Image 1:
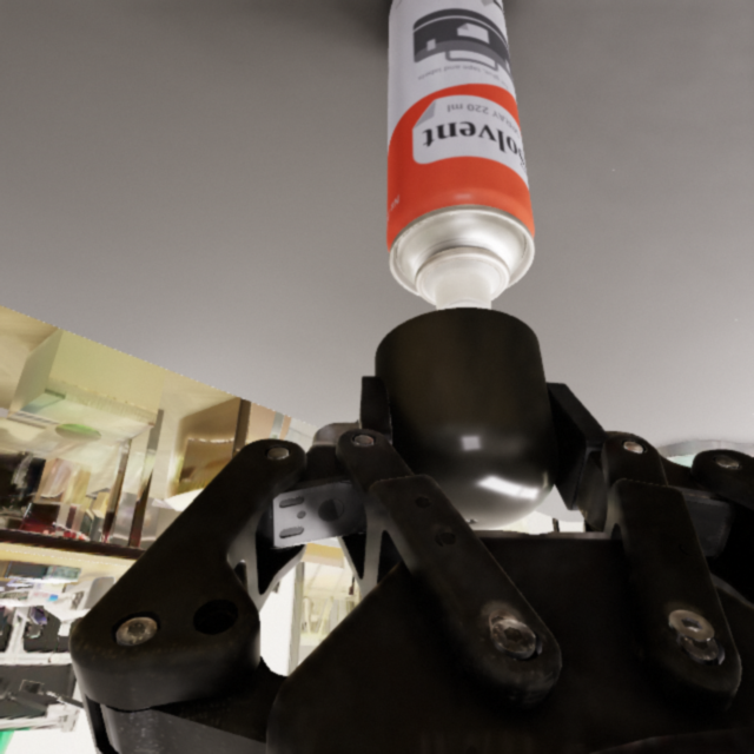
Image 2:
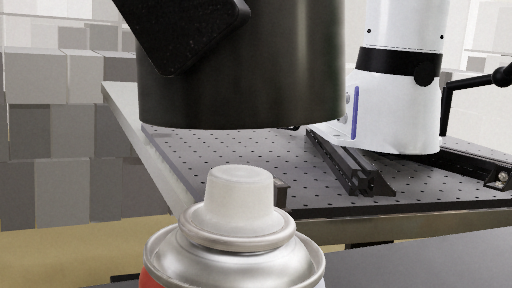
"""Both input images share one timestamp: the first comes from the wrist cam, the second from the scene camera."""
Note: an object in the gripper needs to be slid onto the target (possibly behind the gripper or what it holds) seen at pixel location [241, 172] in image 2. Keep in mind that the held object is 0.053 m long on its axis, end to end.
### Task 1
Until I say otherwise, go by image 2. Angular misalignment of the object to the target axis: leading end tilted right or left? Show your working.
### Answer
Leading end at [242, 114]
10 mm back along its center line: [241, 75]
If it were straight, that would be at [245, 75]
The difference has a component of 4.1 px left
At about 3.96 px/mm, that's 4.1 / 3.96 = 1.0 mm
Its rear end leans asin(1.0 / 10) = 6° that way, so its leading end points right
Answer: right
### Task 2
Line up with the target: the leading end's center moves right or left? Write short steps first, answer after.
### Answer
Leading end at [242, 114], target at [241, 172]
Gap along the axis ≈ 16.3 mm
Pushed straight on, it lands at [238, 175]
Its miss has a component of 2.4 px left
Scale that way ≈ 3.76 px/mm
Offset = 2.4 / 3.76 = 0.6 mm
Answer: right
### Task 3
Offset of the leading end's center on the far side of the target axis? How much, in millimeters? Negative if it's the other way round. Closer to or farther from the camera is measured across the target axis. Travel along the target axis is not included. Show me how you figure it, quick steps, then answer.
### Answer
Image 2: leading end at [242, 114], target at [241, 172]
Image 1: leading end at [455, 359], target at [464, 315]
Let g be the gap along the axis, d the offset away from image 2's camera, and s the offset to the right in image 2
s ≈ -0.6 mm
In image 2 it looks 14.7 mm out along the axis: 0.96 g + 0.27 d = 14.7
In image 1 it looks -3.5 mm across the axis (right is positive): 0.99 d + 0.11 s = -3.5
Solving: g = 16.3 mm, d = -3.5 mm
Answer: -3.5
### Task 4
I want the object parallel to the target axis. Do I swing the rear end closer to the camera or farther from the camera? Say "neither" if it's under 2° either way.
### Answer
closer
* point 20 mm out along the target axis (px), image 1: [467, 369]
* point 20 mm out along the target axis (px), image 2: [246, 98]
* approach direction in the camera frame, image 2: [-0.08, 0.97, 0.22]
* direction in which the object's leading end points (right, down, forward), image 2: [0.03, 0.98, 0.18]
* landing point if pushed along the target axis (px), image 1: [453, 316]
